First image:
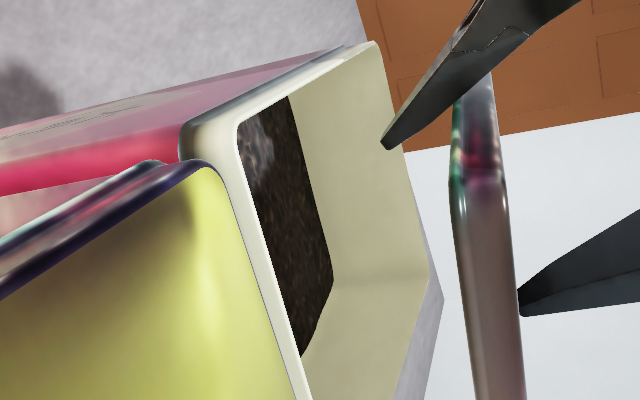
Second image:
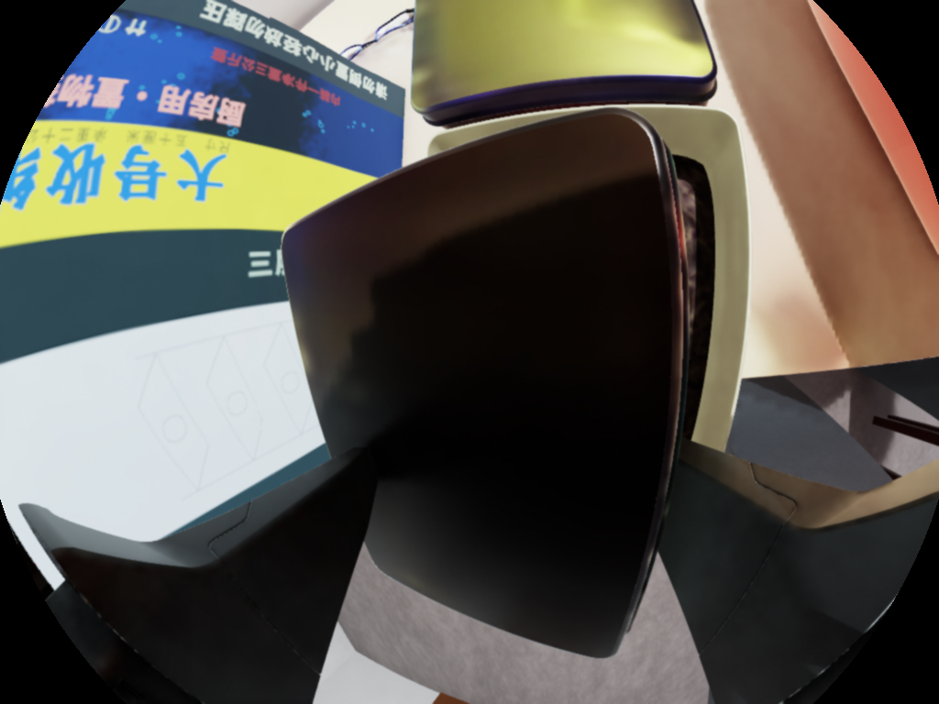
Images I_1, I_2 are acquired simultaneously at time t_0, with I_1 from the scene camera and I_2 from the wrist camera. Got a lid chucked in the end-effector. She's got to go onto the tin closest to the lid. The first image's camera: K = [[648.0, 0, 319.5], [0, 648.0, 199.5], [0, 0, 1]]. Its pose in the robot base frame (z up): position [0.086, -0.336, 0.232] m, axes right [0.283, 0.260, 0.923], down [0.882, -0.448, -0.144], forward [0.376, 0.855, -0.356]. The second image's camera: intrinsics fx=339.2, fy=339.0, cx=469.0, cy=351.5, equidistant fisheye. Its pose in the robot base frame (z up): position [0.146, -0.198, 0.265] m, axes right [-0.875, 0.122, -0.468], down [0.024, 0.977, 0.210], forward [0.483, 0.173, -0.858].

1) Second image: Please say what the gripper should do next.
Tilt the lid's rear end 4.2° right and 4.6° up in the image, pivoting on its leading end. Twist it 5.4° clockwise, as seen from its rear end. Move the lid 19.4 mm right and 25.5 mm up in the image. Then slide it straight on.

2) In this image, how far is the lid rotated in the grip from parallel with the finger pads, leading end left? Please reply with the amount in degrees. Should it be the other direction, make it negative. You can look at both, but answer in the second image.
-29.0
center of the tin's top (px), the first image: [366, 227]
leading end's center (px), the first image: [471, 247]
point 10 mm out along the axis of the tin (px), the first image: [402, 223]
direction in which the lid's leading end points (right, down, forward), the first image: [-0.96, 0.10, 0.26]
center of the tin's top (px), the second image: [575, 336]
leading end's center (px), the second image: [465, 450]
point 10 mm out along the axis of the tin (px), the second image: [567, 344]
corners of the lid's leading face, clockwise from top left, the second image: [306, 225], [662, 115], [627, 636], [392, 554]
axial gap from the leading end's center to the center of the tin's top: 22.6 mm
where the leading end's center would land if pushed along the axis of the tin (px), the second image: [502, 415]
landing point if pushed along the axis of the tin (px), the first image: [399, 255]
